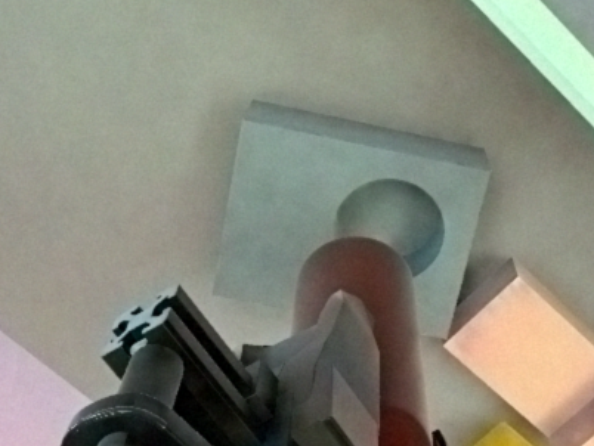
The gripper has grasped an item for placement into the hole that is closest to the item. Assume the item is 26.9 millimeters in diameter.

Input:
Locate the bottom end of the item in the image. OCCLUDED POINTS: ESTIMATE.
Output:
[355, 288]
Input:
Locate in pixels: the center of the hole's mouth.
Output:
[388, 231]
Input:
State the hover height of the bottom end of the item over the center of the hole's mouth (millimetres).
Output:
26.4 mm
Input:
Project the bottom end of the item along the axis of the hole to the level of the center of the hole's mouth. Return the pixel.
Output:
[358, 245]
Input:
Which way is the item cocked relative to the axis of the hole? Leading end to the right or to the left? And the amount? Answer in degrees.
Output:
Left, 2 degrees
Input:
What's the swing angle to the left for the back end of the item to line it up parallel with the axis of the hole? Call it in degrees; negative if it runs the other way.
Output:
2
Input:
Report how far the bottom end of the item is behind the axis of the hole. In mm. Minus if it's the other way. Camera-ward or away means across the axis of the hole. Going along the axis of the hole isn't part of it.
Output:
4.1
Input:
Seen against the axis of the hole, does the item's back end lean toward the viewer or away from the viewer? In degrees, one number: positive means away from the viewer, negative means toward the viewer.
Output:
4
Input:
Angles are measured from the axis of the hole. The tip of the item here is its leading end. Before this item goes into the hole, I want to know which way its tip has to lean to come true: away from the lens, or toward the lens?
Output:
Away from the lens
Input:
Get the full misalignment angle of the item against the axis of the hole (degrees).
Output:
4 degrees
